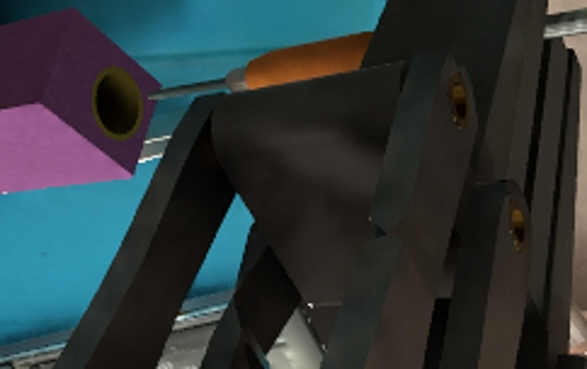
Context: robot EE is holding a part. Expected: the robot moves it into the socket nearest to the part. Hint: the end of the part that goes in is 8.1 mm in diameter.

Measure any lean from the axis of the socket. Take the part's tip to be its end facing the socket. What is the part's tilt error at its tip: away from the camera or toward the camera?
The tip is off by 5° toward the camera.
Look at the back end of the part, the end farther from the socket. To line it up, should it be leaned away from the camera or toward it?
Toward it
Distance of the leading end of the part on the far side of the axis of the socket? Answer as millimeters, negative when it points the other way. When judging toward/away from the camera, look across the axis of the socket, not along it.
-0.1
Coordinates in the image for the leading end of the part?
[147, 96]
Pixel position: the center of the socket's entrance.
[117, 103]
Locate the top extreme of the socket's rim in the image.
[112, 72]
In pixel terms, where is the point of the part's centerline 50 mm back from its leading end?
[372, 57]
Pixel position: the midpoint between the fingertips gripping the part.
[488, 30]
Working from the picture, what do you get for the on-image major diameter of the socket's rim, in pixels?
63 px
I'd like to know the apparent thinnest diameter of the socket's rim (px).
42 px
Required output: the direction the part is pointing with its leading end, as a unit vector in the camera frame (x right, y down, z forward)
[-0.83, 0.19, 0.53]
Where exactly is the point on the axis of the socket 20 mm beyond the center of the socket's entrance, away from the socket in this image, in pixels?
[192, 90]
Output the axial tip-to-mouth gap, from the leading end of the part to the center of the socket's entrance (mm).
8.3 mm
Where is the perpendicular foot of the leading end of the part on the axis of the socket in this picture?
[147, 98]
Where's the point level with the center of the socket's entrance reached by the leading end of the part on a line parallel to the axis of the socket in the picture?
[117, 101]
